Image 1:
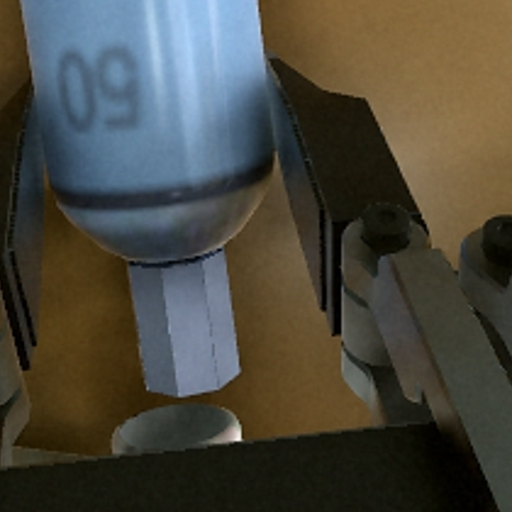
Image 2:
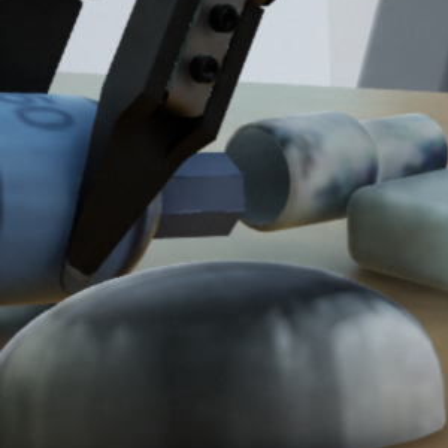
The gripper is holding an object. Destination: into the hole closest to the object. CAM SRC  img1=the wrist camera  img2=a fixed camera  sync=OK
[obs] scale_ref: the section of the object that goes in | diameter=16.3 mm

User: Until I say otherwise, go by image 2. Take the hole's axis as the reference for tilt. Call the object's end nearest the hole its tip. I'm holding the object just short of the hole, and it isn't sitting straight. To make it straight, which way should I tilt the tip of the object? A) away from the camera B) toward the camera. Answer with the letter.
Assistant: B

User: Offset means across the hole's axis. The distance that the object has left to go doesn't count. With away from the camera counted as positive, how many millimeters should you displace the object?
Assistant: -4.3 mm

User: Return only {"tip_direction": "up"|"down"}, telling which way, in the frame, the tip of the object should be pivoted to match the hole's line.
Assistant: {"tip_direction": "up"}

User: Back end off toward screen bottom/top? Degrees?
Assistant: Toward screen top, 6°

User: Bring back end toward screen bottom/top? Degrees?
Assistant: Toward screen bottom, 6°

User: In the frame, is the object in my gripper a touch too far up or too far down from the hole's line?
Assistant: down
